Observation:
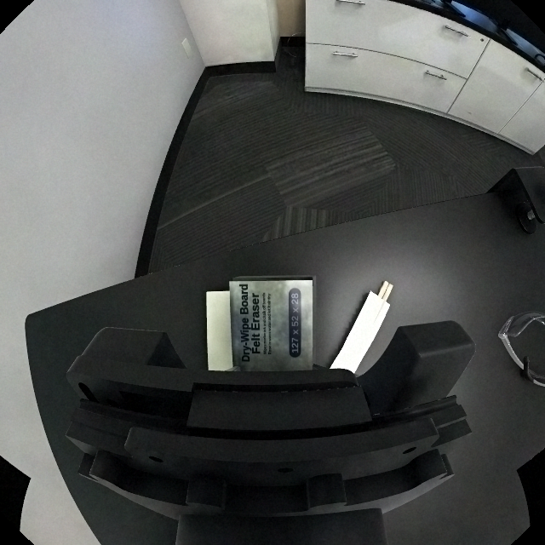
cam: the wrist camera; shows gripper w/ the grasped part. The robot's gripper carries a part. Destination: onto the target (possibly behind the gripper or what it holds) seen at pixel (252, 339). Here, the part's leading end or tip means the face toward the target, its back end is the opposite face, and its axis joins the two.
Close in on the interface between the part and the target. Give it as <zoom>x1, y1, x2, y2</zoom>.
<zoom>170, 230, 410, 470</zoom>
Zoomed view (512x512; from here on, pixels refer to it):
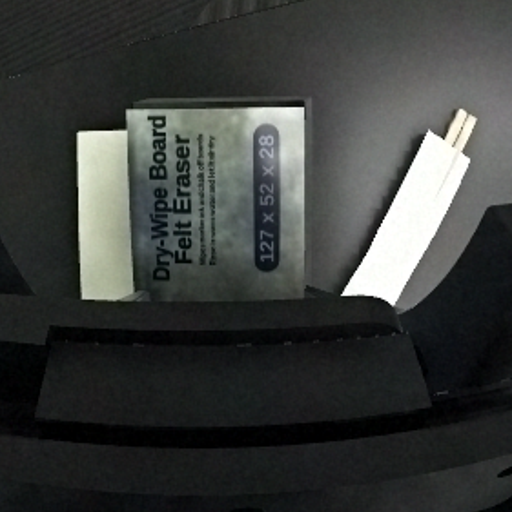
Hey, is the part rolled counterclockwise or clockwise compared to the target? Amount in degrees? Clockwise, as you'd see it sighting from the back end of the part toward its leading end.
Clockwise, 2°
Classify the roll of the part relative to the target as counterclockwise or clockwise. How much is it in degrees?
Clockwise, 2°
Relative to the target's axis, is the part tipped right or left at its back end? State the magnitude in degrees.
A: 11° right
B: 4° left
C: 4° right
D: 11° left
C
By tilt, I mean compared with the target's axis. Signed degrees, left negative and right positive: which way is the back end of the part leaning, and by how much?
+4°
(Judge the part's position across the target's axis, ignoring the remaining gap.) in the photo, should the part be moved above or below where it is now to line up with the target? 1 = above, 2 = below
1
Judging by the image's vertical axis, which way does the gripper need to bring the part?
Up
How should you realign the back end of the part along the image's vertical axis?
Tilt it up
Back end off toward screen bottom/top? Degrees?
Toward screen bottom, 10°
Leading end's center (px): (232, 284)
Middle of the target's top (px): (176, 232)
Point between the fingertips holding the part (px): (222, 299)
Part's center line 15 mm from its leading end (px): (231, 300)
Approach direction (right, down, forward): [0.12, 0.19, 0.98]
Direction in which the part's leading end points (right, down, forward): [0.04, 0.02, 1.00]
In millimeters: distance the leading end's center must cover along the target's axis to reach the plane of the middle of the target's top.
Can't tell exactly from nearly end-on: probably 0 to 20 mm. A look from the side would help.
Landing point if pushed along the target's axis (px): (235, 278)
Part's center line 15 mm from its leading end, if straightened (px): (227, 292)
